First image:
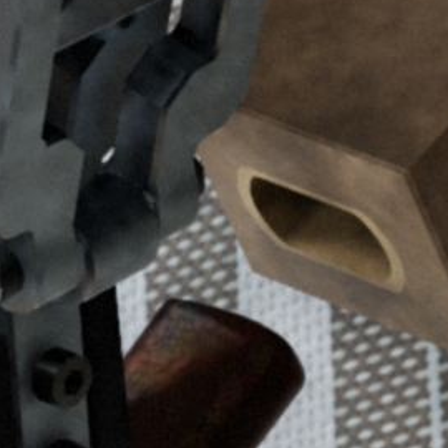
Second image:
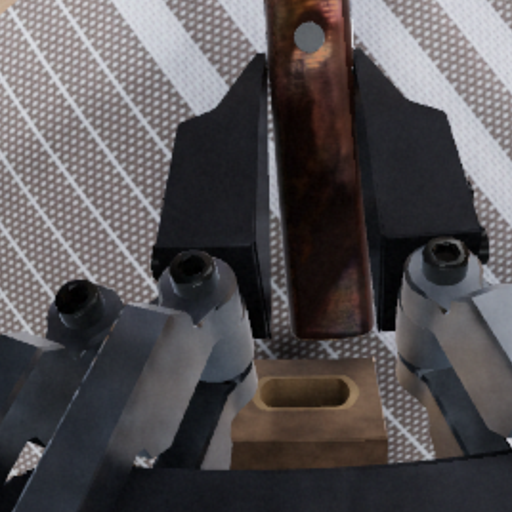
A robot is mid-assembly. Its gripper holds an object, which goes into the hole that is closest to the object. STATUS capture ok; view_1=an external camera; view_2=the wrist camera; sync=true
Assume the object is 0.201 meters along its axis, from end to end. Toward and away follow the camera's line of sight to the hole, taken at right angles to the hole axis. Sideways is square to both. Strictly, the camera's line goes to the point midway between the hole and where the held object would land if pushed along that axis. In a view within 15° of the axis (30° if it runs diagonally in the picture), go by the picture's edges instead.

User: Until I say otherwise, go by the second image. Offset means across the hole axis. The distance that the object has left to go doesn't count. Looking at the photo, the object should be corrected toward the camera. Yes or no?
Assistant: Yes
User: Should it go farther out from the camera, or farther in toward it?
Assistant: Farther in toward the camera, 8.4 mm.
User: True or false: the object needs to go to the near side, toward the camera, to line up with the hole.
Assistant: True
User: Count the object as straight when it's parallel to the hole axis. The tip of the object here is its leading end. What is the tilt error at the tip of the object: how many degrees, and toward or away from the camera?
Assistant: 4.2° toward the camera
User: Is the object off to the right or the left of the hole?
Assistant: It's off to the right.
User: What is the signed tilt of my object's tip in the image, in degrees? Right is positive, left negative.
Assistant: 3.3°
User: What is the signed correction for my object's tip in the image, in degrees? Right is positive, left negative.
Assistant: -3.3°
